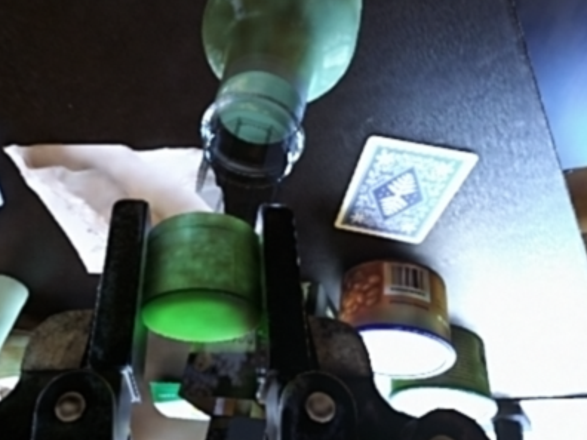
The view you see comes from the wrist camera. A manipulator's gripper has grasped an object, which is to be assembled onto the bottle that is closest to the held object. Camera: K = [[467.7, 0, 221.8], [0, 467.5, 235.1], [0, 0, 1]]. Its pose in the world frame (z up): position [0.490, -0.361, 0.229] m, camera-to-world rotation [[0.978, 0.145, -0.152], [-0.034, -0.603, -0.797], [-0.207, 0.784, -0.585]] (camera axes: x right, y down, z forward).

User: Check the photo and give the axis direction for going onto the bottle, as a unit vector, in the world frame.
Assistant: [0.00, 0.00, -1.00]
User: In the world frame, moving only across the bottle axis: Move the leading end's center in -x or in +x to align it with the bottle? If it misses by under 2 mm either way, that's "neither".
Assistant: +x
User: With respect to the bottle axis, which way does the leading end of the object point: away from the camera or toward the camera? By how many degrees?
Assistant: 0 degrees
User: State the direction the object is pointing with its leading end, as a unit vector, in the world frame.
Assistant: [-0.20, 0.05, -0.98]
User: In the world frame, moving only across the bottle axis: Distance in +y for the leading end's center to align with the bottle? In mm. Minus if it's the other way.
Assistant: +6.4
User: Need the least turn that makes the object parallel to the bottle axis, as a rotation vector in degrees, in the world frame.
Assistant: [-3, -11, 0]
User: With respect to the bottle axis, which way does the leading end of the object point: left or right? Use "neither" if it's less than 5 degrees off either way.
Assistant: left
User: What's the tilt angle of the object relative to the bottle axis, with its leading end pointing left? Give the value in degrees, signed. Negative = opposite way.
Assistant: +12
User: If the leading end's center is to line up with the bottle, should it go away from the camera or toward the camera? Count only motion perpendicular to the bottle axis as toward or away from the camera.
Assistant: toward
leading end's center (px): (204, 245)
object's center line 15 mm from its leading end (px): (201, 306)
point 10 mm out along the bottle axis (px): (228, 225)
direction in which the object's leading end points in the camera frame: [0.01, -0.83, 0.56]
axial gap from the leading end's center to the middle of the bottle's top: 11.6 mm
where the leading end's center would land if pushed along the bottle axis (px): (215, 206)
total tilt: 12 degrees
